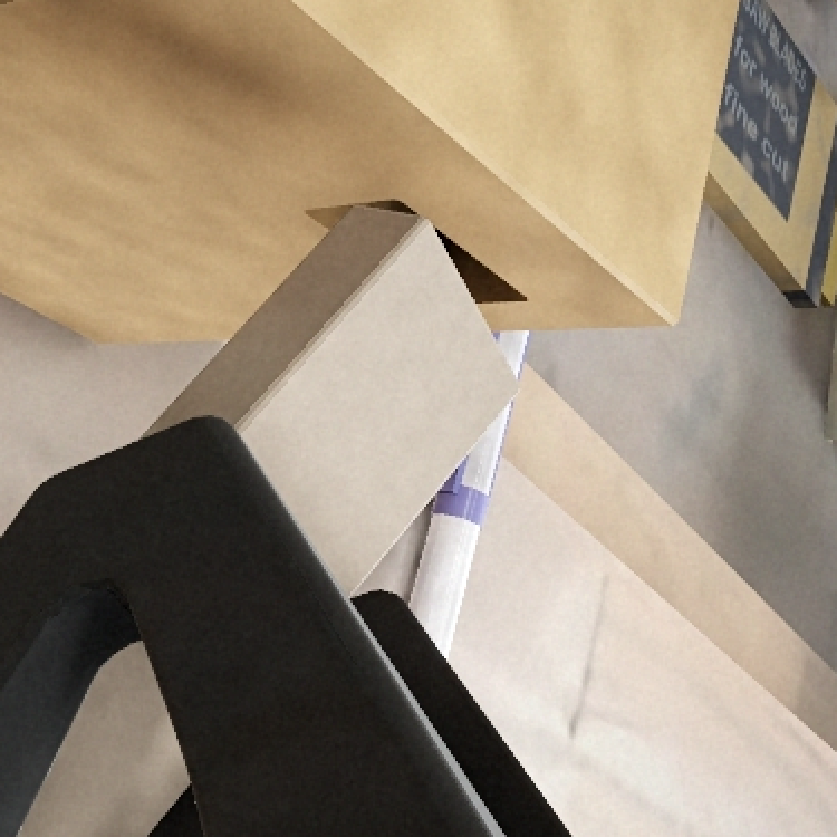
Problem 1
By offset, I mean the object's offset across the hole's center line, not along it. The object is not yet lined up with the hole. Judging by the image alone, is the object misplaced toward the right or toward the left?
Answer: Toward the right

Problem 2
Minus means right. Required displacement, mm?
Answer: 2.4 mm

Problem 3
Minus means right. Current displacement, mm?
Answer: -2.4 mm

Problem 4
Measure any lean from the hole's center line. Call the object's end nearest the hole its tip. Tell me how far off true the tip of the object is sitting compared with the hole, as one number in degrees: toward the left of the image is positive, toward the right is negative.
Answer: -25°

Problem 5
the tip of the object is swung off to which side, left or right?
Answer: right

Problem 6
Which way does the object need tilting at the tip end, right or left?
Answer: Left

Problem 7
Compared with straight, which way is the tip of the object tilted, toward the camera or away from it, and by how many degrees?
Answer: Away from the camera, 8°

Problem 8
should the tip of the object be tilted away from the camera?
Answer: no

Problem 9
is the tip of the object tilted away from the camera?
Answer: yes

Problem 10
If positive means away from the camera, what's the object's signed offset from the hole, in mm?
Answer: -12.5 mm

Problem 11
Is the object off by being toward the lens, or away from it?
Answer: Toward the lens, 12.5 mm.

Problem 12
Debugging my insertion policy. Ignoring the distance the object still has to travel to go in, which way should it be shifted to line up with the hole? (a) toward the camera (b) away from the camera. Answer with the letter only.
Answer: b
